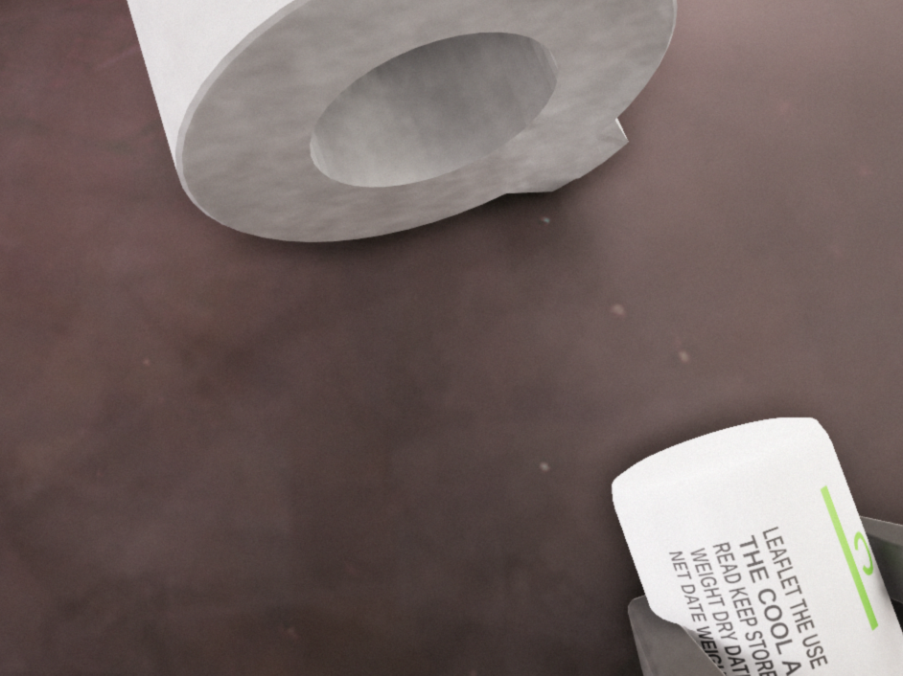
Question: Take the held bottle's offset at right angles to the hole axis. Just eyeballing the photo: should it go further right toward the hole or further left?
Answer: It should go further left.

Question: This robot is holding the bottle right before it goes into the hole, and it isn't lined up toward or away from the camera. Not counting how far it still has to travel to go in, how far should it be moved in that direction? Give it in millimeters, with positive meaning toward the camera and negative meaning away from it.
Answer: +21.9 mm

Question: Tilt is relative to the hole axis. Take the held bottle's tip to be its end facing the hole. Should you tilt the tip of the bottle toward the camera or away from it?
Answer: away

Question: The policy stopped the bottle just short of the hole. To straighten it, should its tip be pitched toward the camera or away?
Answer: Its tip should be pitched away from the camera.

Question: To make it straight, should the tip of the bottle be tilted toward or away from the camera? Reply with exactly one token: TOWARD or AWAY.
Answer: AWAY
